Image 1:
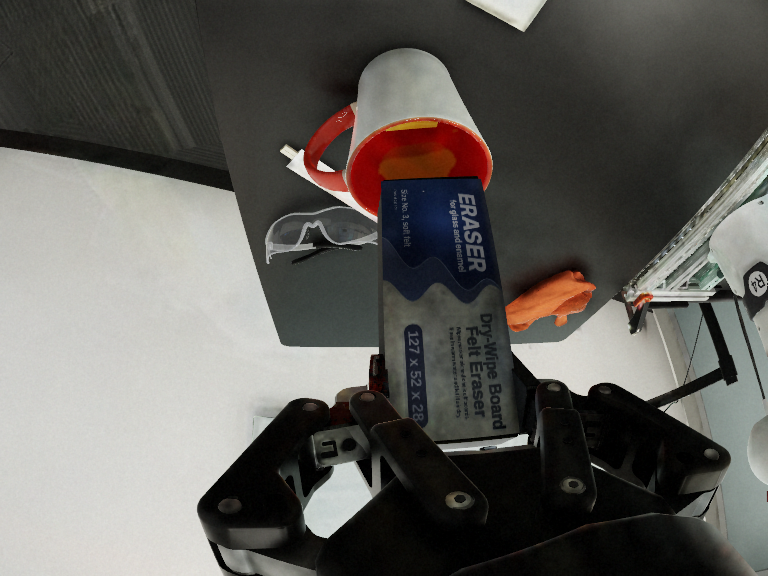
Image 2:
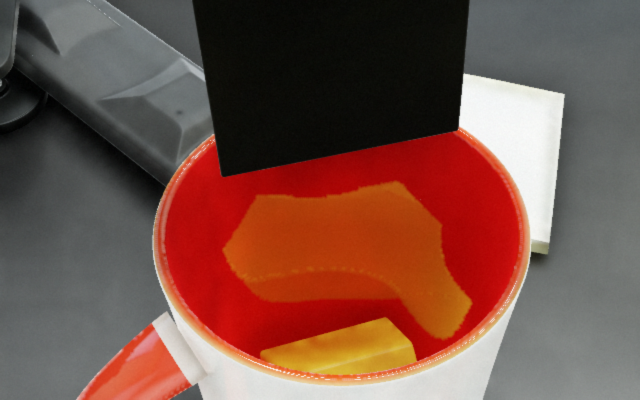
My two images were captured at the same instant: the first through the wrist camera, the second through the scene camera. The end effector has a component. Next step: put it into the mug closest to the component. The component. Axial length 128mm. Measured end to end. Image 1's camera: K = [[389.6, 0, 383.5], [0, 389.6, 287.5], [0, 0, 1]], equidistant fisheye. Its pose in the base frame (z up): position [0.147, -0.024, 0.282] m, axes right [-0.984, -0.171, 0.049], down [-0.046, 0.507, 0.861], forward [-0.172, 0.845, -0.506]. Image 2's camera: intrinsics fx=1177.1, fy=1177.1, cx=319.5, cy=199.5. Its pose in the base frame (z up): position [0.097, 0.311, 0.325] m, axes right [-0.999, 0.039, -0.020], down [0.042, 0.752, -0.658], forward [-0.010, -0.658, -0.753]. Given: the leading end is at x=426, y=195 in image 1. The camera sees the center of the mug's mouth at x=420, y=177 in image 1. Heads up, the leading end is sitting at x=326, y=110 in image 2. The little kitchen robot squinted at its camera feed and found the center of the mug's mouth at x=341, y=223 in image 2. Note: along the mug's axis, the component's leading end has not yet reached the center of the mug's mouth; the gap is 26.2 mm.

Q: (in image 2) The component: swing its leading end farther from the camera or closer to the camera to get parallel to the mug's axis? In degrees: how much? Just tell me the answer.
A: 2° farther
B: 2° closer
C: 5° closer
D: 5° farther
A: B
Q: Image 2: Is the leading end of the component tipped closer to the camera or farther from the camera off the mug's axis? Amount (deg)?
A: Farther, 2°
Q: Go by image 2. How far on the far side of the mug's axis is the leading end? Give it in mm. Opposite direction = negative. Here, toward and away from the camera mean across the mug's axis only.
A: 12
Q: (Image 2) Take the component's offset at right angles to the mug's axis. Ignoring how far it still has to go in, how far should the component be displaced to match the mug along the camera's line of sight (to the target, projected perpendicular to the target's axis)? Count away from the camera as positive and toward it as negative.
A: -12 mm
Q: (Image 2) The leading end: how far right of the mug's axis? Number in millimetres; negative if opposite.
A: -3
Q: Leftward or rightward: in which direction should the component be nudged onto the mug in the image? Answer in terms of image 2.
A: Rightward
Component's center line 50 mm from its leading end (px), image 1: x=438, y=275
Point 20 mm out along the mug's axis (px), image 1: x=424, y=201
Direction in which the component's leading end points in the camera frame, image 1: [-0.05, -0.88, 0.48]
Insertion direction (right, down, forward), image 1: [-0.05, -0.86, 0.51]
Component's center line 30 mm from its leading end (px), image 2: x=325, y=10
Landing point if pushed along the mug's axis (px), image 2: x=327, y=187
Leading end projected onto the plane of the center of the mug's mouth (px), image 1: x=420, y=163
